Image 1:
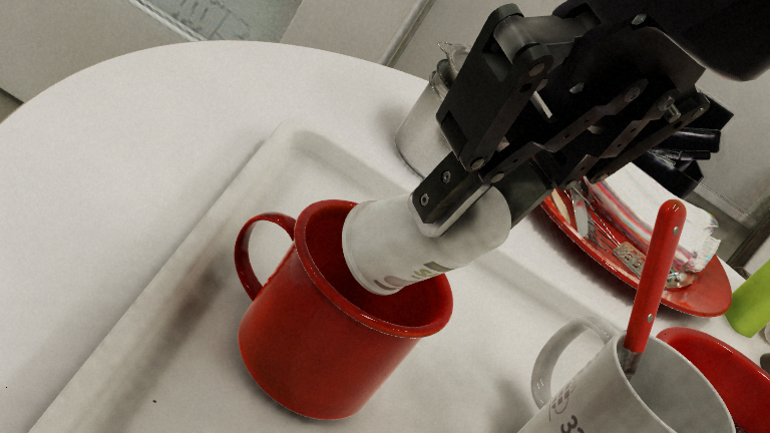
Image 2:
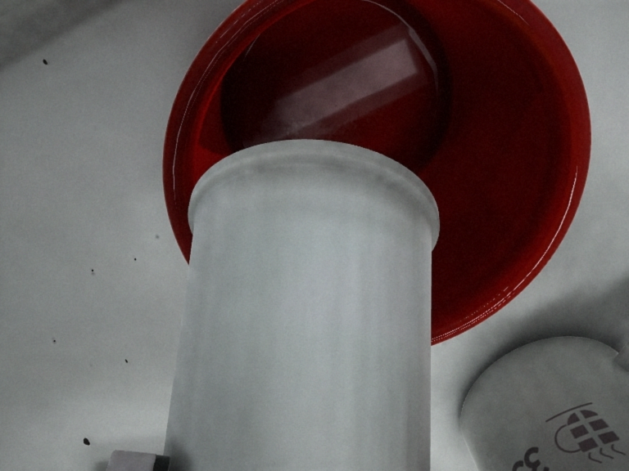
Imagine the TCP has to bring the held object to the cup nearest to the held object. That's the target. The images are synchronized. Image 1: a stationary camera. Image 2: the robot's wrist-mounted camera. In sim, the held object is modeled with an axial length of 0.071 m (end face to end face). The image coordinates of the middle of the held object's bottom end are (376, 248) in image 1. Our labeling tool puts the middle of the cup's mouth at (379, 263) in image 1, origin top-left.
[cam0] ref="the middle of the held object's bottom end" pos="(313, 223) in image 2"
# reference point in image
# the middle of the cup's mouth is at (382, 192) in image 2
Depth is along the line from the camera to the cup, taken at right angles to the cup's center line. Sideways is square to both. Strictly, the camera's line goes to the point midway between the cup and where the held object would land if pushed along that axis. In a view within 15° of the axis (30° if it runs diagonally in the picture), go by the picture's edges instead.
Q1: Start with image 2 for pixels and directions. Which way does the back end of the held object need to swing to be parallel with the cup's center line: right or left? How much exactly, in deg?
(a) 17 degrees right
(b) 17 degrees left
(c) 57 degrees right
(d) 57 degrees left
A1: a
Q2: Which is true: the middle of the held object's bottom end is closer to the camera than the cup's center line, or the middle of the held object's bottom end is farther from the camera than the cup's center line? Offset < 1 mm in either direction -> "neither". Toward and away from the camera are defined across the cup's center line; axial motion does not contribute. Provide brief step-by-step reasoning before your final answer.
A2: Image 2: leading end at (313, 223), cup at (382, 192)
Image 1: leading end at (376, 248), cup at (379, 263)
Let g be the gap along the axis, d the offset away from image 2's camera, and s the offset to the right in image 2
s ≈ -14.9 mm
In image 2 it looks -0.9 mm out along the axis: 0.41 g + 0.9 d + 0.14 s = -0.9
In image 1 it looks 5.0 mm out along the axis: 0.85 g + 0.02 d + 0.53 s = 5.0
Solving: g = 15.3 mm, d = -5.7 mm
So: closer
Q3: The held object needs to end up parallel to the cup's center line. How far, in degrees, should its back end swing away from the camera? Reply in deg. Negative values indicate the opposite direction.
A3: -27
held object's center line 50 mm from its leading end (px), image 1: (457, 224)
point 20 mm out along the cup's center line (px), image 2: (403, 232)
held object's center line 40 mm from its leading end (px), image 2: (297, 448)
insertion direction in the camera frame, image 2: [-0.08, -0.43, 0.90]
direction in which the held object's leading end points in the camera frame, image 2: [0.06, -0.83, 0.55]
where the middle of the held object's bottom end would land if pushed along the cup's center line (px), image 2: (307, 193)
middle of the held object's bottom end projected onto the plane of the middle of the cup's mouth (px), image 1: (360, 270)
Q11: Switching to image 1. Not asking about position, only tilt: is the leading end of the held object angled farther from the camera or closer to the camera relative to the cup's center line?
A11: farther
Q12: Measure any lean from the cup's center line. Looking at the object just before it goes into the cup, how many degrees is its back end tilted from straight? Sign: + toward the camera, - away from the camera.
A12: +18°
